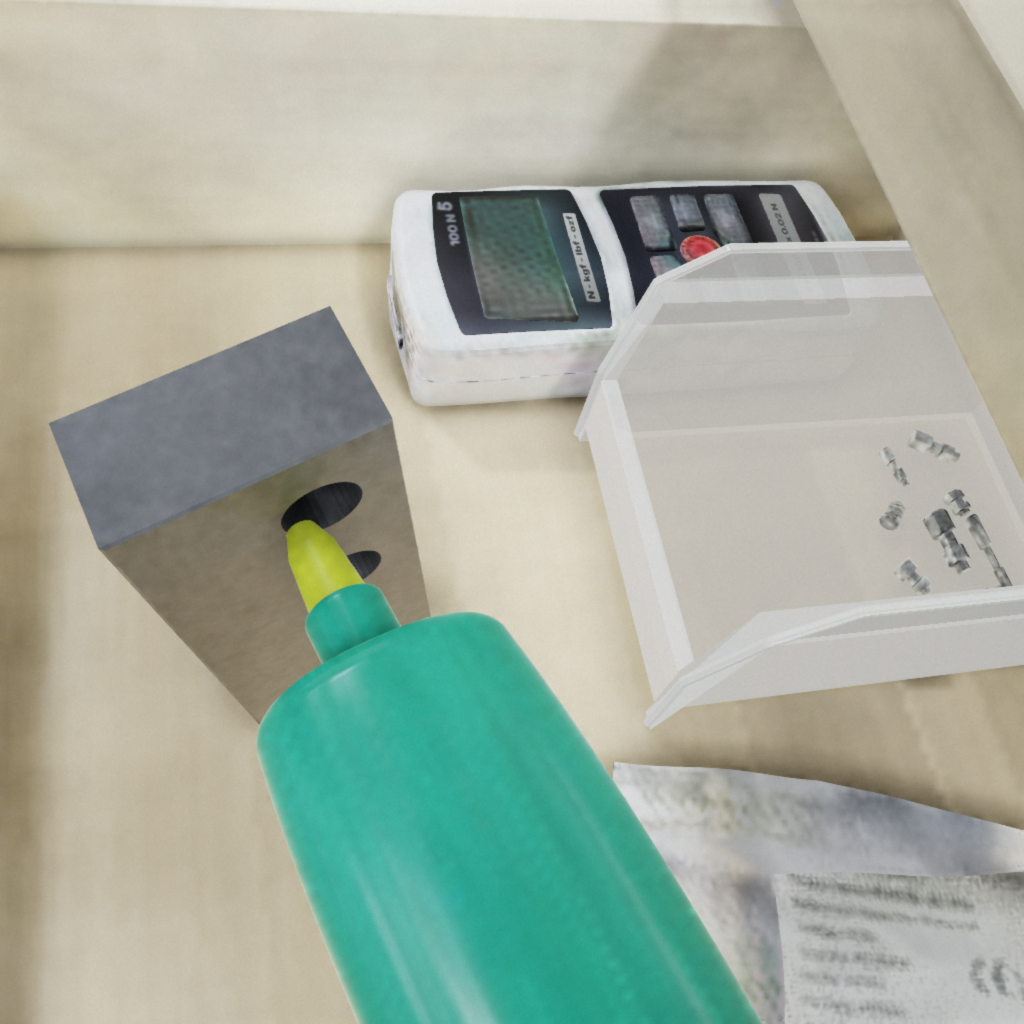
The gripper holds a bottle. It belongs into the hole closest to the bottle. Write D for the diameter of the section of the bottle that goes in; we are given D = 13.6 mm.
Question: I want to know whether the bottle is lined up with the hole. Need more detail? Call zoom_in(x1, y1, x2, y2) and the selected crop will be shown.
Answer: zoom_in(70, 450, 470, 850)
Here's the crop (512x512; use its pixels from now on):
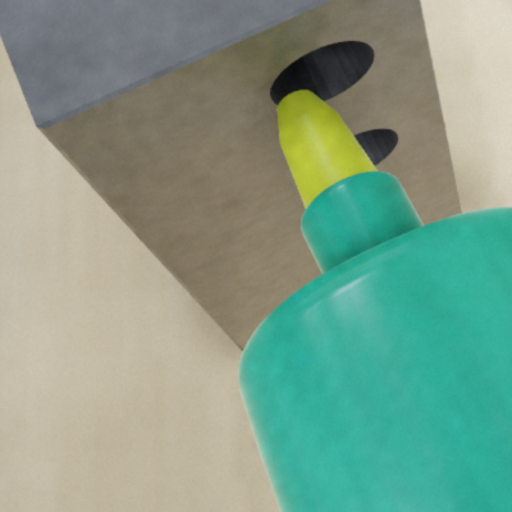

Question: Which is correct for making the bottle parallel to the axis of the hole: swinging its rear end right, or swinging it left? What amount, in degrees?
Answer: 2° left

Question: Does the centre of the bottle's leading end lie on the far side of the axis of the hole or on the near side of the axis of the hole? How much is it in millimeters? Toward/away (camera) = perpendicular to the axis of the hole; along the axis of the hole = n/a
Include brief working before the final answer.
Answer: Leading end at (294, 101), hole at (323, 75)
Gap along the axis ≈ 2.8 mm
Pushed straight in, it lands at (286, 84)
Its miss has a component of 7.5 px to the near side
Scale that way ≈ 3.42 px/mm
Offset = 7.5 / 3.42 = 2.2 mm
=> 2.2 mm to the near side

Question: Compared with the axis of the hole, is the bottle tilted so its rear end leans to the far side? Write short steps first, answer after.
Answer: If it were straight, the bottle would be seen about 64° from end-on
It's seen about 59° from end-on
Its rear end leans 64 - 59 = 5° to the near side, so its leading end points to the far side
=> No

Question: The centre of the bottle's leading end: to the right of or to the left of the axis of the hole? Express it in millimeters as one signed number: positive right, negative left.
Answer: -4.8
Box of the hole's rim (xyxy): [270, 40, 374, 107]
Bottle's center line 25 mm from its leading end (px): (376, 254)
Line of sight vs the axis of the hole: 63°
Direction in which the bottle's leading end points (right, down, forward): [-0.49, -0.75, 0.44]
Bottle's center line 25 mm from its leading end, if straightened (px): (373, 262)
